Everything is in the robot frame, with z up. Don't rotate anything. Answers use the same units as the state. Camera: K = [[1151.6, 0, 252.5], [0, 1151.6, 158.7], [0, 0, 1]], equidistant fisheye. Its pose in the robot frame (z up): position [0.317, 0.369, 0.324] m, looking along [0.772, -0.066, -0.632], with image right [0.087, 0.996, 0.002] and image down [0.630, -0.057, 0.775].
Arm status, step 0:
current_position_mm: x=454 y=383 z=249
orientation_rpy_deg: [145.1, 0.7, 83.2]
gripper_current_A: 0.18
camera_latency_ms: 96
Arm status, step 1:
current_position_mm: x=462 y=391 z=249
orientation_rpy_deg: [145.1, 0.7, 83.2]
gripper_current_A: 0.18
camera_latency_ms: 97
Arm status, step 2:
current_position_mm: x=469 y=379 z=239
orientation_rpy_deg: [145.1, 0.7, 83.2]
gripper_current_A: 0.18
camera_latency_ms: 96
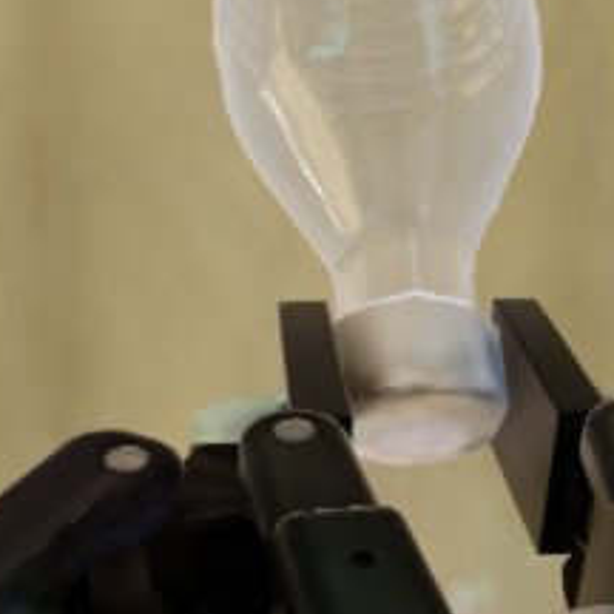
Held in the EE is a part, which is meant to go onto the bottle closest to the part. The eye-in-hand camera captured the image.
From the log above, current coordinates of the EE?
x=469 y=379 z=239
